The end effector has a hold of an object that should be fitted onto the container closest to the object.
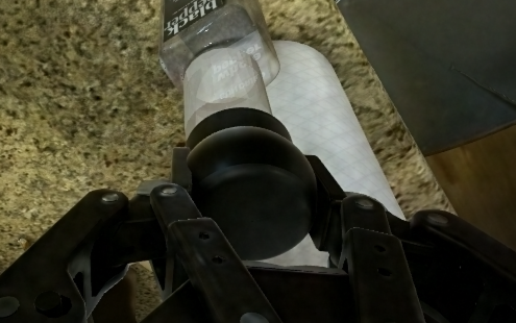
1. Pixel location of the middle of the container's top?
(229, 131)

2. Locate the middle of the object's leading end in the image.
(237, 154)

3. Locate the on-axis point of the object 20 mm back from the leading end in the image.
(242, 181)

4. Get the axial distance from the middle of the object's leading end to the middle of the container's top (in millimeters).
14.7

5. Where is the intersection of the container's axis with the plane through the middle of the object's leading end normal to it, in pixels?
(232, 154)

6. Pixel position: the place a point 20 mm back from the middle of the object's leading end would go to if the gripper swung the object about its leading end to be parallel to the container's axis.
(242, 189)

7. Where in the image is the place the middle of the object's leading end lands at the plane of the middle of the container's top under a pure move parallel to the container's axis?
(233, 132)

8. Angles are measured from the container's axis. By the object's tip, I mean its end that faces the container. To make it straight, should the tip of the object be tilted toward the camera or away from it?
The tip should be tilted 12° toward the camera.

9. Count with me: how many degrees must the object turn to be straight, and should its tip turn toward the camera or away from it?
12 degrees, toward the camera.
